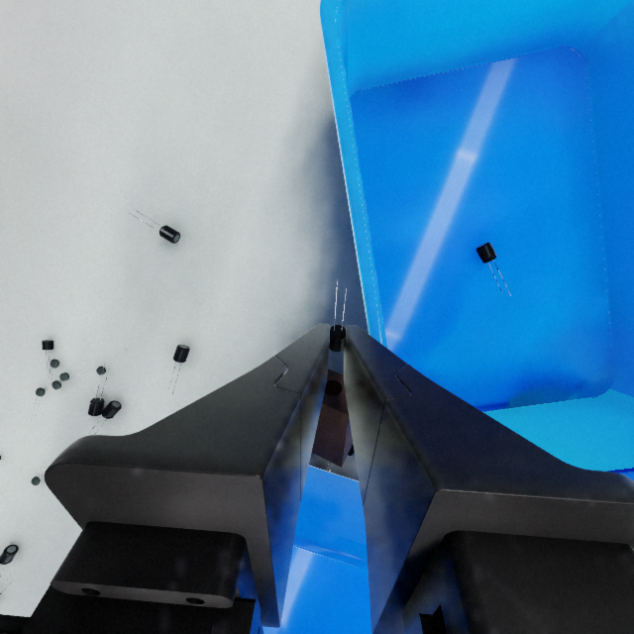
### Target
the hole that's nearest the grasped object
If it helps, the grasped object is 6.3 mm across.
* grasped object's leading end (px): (336, 345)
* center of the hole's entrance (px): (332, 387)
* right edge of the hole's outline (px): (342, 388)
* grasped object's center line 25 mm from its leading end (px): (341, 292)
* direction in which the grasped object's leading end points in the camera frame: [-0.01, 0.70, 0.72]
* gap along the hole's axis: 21.8 mm
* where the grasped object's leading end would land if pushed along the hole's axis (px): (333, 384)
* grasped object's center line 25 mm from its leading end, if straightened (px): (340, 286)
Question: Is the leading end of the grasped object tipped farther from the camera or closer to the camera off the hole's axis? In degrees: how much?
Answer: farther, 6 degrees
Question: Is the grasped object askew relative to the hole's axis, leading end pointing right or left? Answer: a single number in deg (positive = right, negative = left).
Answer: -1
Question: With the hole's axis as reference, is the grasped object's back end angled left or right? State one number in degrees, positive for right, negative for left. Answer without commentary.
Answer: 1
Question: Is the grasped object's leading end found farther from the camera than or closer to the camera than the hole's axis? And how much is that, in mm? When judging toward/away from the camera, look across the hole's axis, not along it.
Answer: farther, 1.5 mm
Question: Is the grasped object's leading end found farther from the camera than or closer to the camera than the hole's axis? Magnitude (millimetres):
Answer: farther, 1.5 mm
